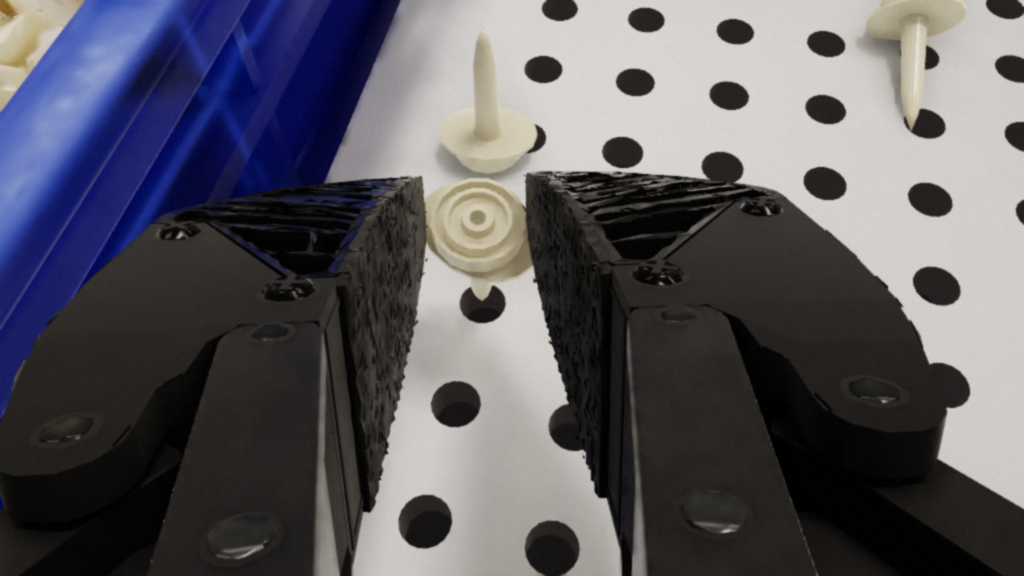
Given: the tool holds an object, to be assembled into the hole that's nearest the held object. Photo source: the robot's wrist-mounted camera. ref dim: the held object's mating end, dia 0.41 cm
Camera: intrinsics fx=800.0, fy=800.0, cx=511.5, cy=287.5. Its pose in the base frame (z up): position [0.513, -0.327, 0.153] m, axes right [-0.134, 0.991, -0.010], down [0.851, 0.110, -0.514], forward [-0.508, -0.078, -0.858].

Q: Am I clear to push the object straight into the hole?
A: Not yet. Tilt the object's top 8° to the far side, pivoting on its leading end. Then slide it straight in.

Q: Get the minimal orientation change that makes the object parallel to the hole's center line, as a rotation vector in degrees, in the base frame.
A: [2, -7, 0]

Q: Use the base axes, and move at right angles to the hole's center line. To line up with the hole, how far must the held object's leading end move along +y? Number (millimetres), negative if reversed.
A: 0.1

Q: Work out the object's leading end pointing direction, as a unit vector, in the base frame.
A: [-0.13, -0.04, -0.99]

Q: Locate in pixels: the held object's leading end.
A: (482, 300)

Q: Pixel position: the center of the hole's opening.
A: (482, 302)

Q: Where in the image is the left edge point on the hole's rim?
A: (459, 304)

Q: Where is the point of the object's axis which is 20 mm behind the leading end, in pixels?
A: (480, 262)

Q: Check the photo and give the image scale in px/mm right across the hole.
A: 4.5

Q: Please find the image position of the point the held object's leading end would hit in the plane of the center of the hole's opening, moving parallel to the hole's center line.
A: (482, 302)

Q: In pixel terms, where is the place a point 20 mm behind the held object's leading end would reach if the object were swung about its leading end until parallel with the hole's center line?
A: (477, 250)

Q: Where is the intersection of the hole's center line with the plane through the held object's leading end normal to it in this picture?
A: (482, 301)

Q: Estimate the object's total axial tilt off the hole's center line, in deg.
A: 8
